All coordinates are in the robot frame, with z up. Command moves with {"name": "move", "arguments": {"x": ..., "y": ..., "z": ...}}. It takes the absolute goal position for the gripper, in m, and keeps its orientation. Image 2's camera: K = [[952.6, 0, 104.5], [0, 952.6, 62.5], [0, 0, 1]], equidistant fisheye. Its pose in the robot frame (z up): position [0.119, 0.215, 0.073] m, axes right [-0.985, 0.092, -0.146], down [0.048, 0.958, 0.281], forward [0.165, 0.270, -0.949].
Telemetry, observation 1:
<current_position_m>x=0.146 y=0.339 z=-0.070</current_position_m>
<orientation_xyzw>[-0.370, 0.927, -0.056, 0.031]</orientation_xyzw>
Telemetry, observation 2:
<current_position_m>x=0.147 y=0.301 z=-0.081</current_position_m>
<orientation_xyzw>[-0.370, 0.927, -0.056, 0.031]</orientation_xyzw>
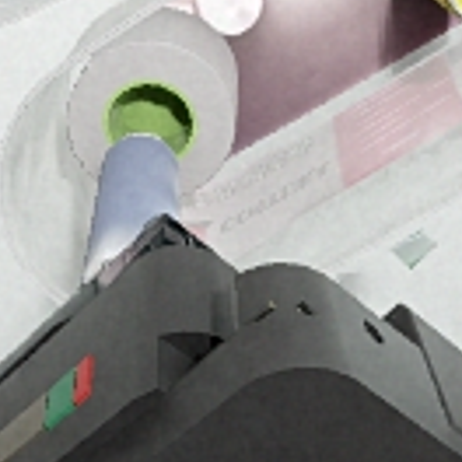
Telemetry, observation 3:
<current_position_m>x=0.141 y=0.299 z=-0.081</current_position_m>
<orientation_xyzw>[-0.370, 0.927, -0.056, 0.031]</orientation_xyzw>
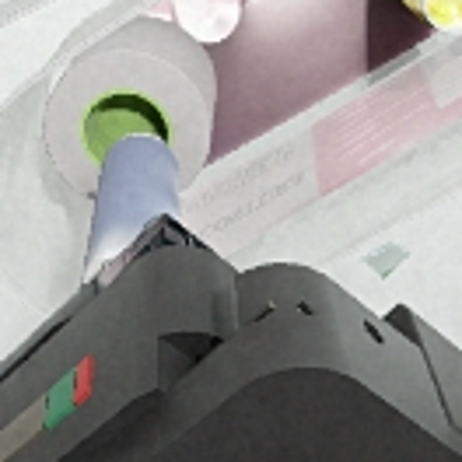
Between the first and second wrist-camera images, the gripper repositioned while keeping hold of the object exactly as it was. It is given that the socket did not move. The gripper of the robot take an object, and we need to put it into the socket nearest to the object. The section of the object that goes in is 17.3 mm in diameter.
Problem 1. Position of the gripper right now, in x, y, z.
x=0.141 y=0.299 z=-0.081
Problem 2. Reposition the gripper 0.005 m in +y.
{"name": "move", "arguments": {"x": 0.141, "y": 0.304, "z": -0.081}}
